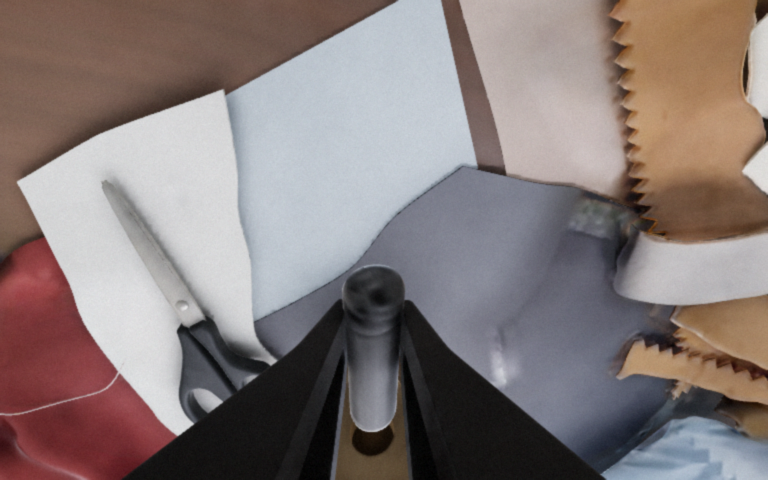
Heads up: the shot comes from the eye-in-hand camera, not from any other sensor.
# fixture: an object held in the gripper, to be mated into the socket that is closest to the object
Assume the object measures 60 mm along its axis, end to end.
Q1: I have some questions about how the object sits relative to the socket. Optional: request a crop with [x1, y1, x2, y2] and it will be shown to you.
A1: [240, 240, 480, 480]
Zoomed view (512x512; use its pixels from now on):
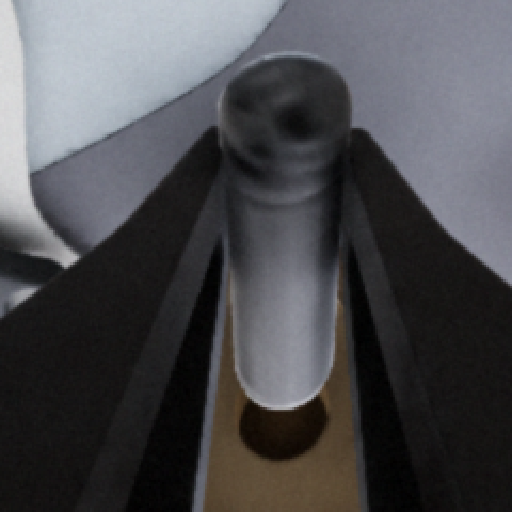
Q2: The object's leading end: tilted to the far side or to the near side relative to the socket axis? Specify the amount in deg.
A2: 16.0° to the near side
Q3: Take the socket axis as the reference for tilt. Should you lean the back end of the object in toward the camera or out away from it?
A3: toward
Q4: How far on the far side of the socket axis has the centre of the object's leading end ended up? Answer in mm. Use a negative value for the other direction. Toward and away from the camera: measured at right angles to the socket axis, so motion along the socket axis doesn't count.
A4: -4
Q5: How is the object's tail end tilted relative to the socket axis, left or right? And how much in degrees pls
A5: 3.4° right
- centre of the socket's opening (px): [281, 407]
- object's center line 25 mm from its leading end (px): [281, 270]
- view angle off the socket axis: 15.7°
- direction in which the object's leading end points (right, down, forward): [-0.01, 0.86, 0.51]
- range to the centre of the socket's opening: 17.5 cm
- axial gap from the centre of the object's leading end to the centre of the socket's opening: 32 mm
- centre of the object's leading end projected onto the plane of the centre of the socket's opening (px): [287, 427]
